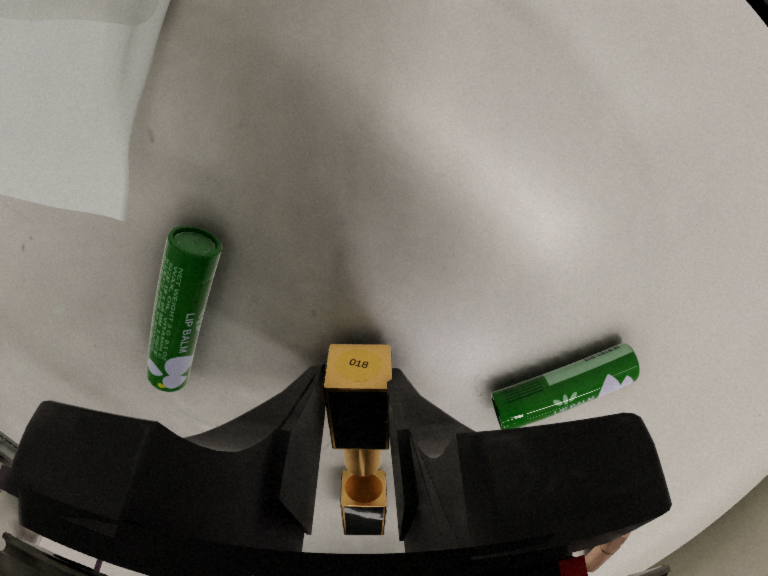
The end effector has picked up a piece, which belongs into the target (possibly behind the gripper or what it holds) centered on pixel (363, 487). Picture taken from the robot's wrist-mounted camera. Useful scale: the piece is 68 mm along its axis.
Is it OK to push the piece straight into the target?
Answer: Not yet. Tilt the piece's tail end 4 deg to the far side, pivoting on its leading end. Then push it straight in.
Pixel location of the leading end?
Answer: (363, 466)
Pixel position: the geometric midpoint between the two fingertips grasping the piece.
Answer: (359, 362)
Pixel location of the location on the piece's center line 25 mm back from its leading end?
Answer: (361, 436)
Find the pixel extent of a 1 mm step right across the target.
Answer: 2.0
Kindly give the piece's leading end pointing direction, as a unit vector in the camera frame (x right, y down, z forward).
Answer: [-0.02, 0.85, 0.53]
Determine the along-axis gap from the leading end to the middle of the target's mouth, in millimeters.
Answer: 20.4 mm
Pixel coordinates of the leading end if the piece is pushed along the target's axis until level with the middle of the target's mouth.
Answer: (363, 488)
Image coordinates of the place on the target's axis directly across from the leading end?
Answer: (363, 465)
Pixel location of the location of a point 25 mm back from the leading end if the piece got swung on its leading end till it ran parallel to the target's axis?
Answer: (363, 433)
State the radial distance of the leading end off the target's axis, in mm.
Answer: 0.7 mm
